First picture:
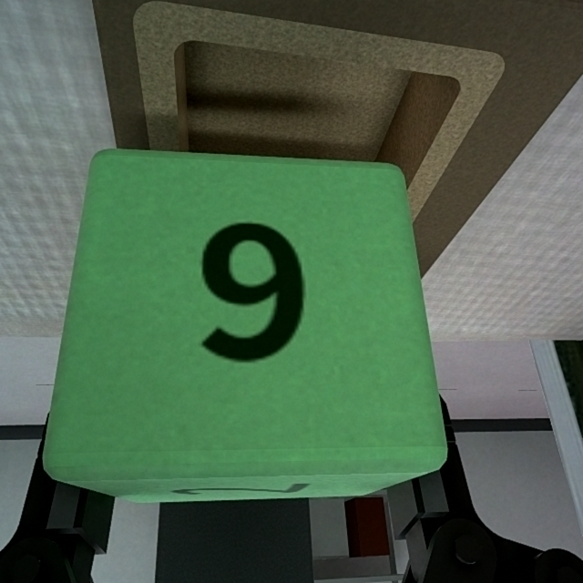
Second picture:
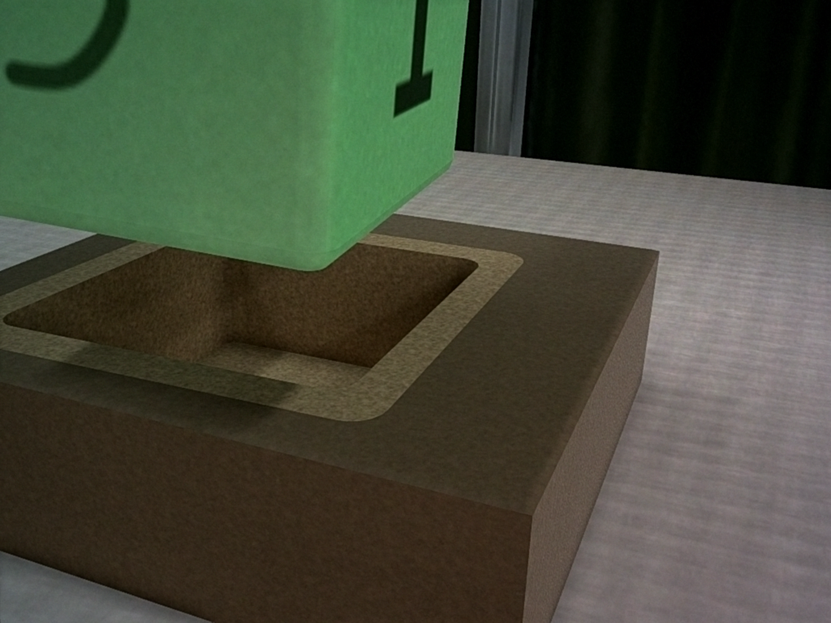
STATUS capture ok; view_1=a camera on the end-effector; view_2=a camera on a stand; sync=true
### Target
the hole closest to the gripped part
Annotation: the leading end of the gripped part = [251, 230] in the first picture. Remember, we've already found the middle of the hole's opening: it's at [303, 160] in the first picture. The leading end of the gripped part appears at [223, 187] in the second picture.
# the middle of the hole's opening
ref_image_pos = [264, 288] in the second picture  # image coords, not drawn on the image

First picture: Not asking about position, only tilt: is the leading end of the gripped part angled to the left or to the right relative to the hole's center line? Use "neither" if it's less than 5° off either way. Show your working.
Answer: Leading end at [251, 230]
50 mm back along its center line: [252, 401]
If it were straight, that would be at [254, 398]
The difference has a component of 3.0 px to the left
At about 4.05 px/mm, that's 3.0 / 4.05 = 0.7 mm
Its rear end leans asin(0.7 / 50) = 1° that way, so its leading end points to the right
Answer: neither
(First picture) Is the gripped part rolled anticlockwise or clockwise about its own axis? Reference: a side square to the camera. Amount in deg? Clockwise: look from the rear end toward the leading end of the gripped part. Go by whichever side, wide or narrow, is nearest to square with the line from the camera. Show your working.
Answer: Across its leading end, its midline runs from [123, 227] to [373, 232]
Square to the camera, that would run from [123, 229] to [374, 230]
So it's rolled about 2° clockwise
Answer: clockwise, 2°
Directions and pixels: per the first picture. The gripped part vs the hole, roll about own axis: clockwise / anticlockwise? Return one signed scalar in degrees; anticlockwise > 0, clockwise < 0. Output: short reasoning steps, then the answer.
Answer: Across its leading end, its midline runs from [123, 227] to [373, 232]
Matched to the hole, that would run from [121, 221] to [371, 237]
So it's rolled about 4° anticlockwise
Answer: 4
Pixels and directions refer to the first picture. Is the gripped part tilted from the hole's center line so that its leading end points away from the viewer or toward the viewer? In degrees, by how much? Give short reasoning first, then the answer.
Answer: If it were straight, the gripped part would be seen about 55° from end-on
It's seen about 58° from end-on
Its rear end leans 58 - 55 = 3° away from the viewer, so its leading end points toward the viewer
Answer: toward, 3°
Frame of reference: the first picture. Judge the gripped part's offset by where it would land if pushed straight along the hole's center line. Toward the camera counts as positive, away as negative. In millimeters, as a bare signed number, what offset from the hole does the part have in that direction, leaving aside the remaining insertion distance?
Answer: 0.9
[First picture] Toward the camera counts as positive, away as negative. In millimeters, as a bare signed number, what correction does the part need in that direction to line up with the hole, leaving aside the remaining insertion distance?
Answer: -0.9
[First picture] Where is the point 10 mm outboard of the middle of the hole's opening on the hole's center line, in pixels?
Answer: [305, 185]
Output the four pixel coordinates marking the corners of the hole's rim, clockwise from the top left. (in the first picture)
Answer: [174, 38], [473, 74], [382, 235], [179, 223]
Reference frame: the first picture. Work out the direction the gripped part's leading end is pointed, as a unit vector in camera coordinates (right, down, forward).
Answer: [-0.04, -0.91, 0.42]
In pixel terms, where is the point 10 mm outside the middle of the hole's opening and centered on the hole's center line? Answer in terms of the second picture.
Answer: [262, 244]
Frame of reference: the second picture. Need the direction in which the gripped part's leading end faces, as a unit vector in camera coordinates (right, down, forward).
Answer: [-0.08, 0.91, 0.40]
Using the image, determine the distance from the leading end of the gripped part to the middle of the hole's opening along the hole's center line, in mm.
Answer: 26.4 mm
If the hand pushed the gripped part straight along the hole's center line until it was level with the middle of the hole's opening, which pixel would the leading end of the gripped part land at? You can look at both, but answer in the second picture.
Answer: [230, 315]
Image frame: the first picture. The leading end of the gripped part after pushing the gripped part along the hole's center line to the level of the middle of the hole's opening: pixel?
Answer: [250, 160]
